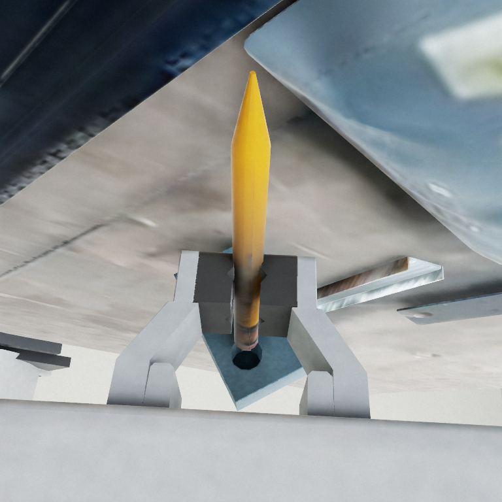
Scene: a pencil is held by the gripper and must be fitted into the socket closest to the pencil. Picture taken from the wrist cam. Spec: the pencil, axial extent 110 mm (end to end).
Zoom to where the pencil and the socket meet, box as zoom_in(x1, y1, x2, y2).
zoom_in(190, 280, 290, 380)
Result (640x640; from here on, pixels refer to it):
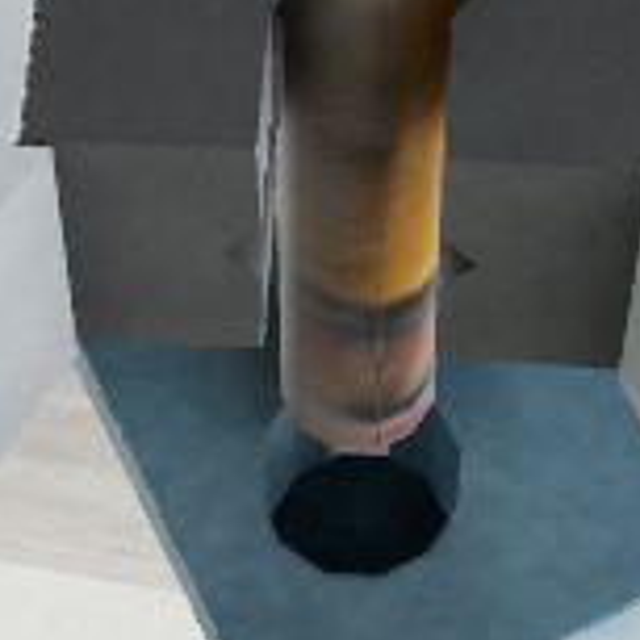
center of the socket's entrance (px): (358, 473)
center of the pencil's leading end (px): (357, 395)
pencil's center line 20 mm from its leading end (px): (362, 220)
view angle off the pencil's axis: 25°
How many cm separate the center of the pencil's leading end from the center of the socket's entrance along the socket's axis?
Can't tell exactly from nearly end-on: probably 0.00 to 1.50 cm. A look from the side would help.
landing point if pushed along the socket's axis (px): (358, 407)
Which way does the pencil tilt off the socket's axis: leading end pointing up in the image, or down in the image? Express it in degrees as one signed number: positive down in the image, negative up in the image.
14
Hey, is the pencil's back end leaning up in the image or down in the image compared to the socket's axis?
up
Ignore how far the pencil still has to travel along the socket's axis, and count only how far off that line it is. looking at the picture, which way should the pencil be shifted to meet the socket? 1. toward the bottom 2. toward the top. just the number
1
